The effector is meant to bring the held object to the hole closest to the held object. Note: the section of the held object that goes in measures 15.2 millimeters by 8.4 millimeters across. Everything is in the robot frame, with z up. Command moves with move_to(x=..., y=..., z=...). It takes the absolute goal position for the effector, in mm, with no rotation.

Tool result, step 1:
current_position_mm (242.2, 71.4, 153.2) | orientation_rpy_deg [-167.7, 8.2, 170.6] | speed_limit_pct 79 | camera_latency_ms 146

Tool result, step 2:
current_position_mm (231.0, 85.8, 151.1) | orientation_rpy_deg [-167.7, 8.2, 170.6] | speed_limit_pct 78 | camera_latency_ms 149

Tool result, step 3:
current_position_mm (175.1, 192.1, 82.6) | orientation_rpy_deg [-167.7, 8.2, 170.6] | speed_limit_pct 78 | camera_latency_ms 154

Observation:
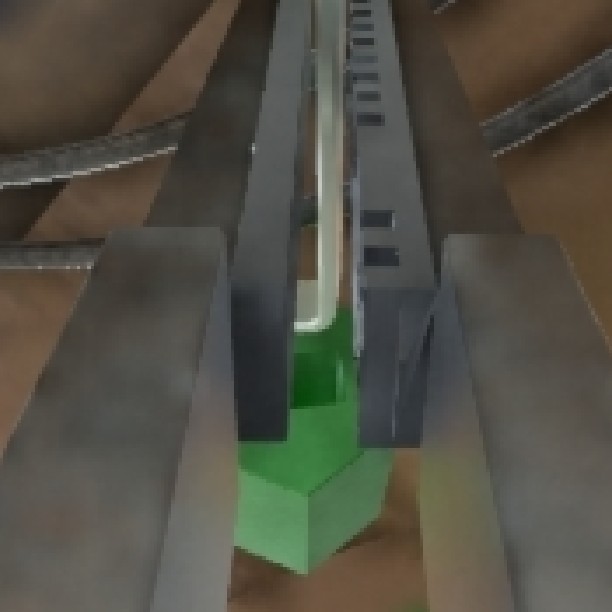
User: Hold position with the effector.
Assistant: move_to(x=175.1, y=192.1, z=82.6)
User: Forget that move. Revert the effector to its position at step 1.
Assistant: move_to(x=242.2, y=71.4, z=153.2)
